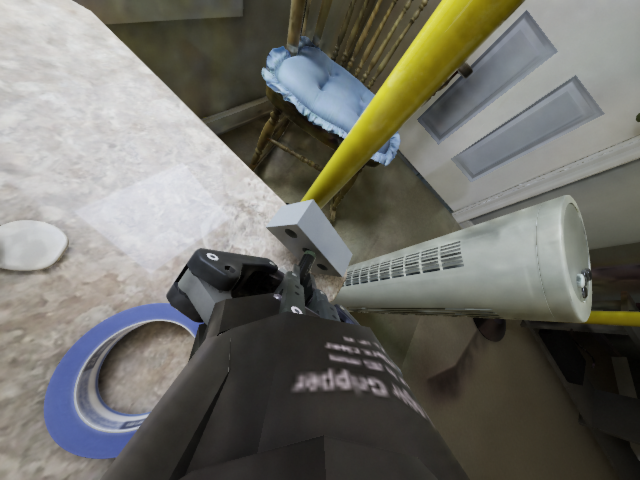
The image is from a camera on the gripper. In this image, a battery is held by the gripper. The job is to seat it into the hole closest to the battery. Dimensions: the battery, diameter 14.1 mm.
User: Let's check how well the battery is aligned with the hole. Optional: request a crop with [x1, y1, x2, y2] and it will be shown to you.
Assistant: [240, 210, 340, 310]
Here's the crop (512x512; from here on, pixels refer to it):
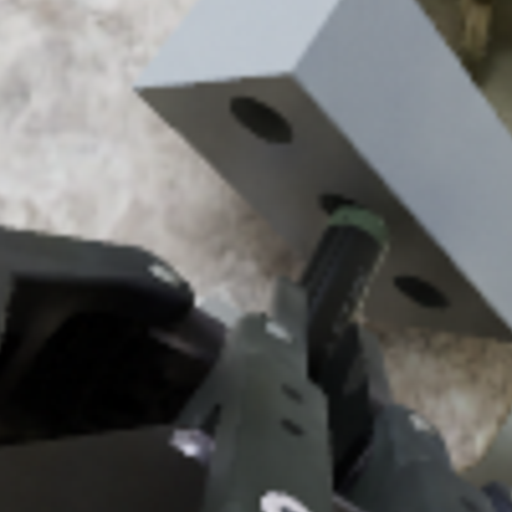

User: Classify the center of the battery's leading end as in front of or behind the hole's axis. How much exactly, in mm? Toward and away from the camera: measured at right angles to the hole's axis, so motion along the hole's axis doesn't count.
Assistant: Can't tell exactly from this view: somewhere between 12.0 mm in front and 1.0 mm behind. A closer look or another angle would help.

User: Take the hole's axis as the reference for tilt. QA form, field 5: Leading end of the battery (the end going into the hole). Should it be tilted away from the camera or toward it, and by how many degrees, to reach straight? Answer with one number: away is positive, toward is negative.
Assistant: -15°

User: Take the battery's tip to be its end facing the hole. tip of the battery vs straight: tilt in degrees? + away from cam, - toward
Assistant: +15°

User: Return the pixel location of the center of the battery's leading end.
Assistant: (362, 224)

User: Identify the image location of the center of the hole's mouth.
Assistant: (348, 213)

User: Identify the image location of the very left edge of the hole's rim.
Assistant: (318, 197)

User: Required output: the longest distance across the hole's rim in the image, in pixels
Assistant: 66 px

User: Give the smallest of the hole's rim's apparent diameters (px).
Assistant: 27 px

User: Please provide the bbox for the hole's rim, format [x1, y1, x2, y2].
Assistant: [318, 193, 378, 233]

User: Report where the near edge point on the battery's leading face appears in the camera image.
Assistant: (372, 207)

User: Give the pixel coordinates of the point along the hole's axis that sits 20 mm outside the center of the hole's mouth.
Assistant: (306, 286)

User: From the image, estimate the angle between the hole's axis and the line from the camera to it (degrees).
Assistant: 67°

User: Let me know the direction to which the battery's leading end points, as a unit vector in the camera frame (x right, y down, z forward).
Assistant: [0.32, -0.65, 0.69]

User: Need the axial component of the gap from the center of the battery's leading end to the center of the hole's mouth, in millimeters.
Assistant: 3.6 mm

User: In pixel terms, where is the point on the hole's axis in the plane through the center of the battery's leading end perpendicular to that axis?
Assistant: (340, 226)

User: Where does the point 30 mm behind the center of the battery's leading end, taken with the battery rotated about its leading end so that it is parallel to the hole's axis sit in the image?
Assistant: (297, 341)

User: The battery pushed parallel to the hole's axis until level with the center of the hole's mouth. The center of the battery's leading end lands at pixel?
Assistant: (370, 211)
